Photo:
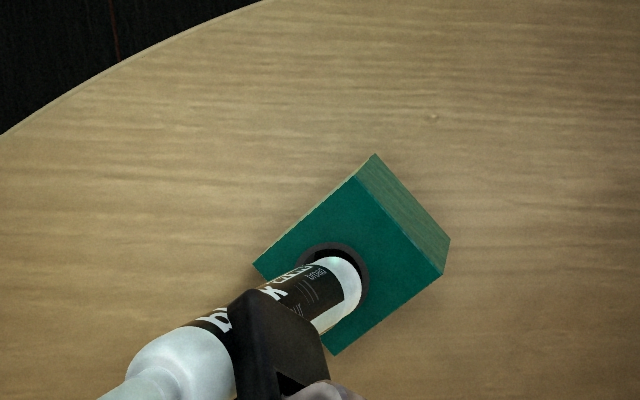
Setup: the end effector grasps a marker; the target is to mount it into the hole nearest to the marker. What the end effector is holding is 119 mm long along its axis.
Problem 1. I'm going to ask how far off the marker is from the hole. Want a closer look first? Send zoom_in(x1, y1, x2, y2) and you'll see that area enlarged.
zoom_in(250, 170, 430, 350)
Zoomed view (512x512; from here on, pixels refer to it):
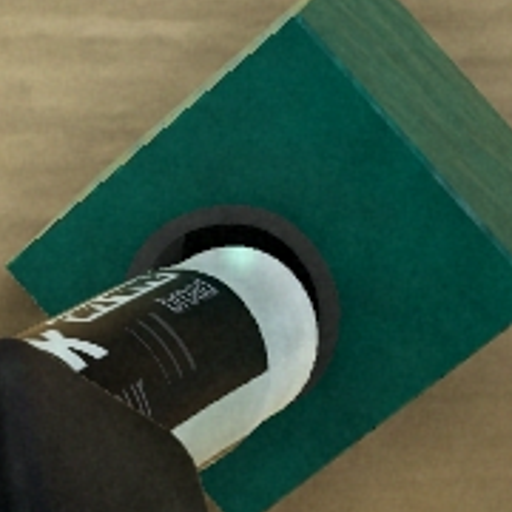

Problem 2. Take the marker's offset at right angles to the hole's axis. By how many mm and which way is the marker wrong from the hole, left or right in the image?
3 mm right

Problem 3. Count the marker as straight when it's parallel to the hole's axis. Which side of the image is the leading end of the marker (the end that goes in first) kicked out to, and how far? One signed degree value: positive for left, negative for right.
-5.6°

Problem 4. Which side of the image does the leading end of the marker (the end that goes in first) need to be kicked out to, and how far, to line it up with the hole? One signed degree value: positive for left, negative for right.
5.6°

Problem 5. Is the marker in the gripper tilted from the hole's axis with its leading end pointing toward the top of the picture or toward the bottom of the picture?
Down

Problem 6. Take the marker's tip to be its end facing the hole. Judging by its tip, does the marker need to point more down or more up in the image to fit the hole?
up

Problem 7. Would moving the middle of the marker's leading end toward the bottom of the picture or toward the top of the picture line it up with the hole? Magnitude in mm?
1 mm down

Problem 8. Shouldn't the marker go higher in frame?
No

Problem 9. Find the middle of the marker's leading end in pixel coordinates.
(232, 331)

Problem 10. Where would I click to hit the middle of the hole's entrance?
(226, 310)

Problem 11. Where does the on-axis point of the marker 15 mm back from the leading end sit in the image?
(182, 361)

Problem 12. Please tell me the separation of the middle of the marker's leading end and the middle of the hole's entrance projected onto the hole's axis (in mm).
10

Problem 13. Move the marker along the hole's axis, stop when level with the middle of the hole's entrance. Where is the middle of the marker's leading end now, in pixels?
(252, 299)

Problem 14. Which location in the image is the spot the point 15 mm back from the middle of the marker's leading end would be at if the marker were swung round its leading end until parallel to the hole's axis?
(197, 387)
